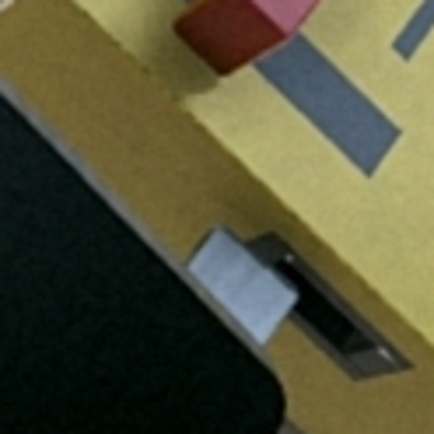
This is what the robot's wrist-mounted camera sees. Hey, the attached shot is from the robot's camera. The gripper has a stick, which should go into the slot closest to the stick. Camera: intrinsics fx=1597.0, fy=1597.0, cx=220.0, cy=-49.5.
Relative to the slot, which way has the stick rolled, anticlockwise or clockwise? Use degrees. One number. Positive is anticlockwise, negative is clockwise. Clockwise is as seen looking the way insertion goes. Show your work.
Across its leading end, its midline runs from x=213, y=225 to x=294, y=296
Matched to the slot, that would run from x=216, y=223 to x=290, y=298
So it's rolled about 8° anticlockwise
Answer: 8

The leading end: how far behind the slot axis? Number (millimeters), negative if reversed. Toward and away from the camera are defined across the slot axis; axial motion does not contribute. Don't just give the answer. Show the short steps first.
Leading end at x=253, y=261, slot at x=314, y=308
Gap along the axis ≈ 3.2 mm
Pushed straight in, it lands at x=268, y=240
Its miss has a component of 26.8 px toward the viewer
Scale that way ≈ 3.58 px/mm
Offset = 26.8 / 3.58 = 7.5 mm
Answer: -7.5

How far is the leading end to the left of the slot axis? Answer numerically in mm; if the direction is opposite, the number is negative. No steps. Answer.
9.1

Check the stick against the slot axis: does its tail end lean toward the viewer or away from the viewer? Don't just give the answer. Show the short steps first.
If it were straight, the stick would be seen about 65° from end-on
It's seen about 58° from end-on
Its tail end leans 65 - 58 = 7° toward the viewer, so its leading end points away from the viewer
Answer: toward

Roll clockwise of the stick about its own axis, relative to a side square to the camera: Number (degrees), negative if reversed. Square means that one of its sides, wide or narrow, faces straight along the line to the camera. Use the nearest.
7

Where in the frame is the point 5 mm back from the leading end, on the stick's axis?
x=231, y=291

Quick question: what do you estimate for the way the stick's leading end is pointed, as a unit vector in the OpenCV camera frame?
[0.52, -0.56, 0.65]

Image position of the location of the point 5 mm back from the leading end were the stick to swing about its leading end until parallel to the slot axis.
x=230, y=293
